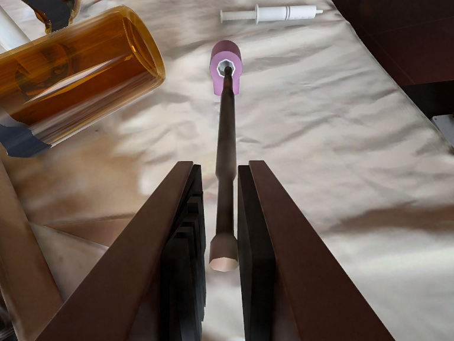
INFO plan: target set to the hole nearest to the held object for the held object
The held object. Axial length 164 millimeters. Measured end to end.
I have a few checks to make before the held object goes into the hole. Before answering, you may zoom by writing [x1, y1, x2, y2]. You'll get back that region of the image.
[180, 40, 280, 140]
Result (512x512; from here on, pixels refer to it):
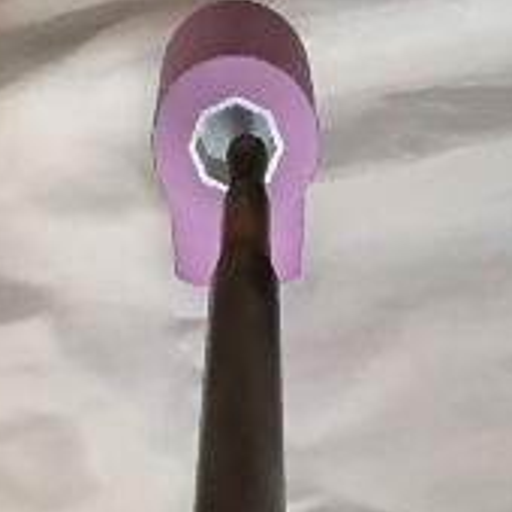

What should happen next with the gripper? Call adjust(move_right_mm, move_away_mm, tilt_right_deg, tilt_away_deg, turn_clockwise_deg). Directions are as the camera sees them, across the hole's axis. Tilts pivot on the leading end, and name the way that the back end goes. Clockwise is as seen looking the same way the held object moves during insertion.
adjust(-1.8, 0.0, 1, 1, 0)
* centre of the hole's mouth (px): (235, 147)
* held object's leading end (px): (247, 153)
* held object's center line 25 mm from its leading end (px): (245, 214)
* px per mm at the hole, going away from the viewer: 6.4
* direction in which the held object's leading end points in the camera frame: [0.01, -0.67, 0.74]
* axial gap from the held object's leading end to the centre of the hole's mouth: 2.6 mm
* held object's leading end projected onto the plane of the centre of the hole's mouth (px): (246, 147)
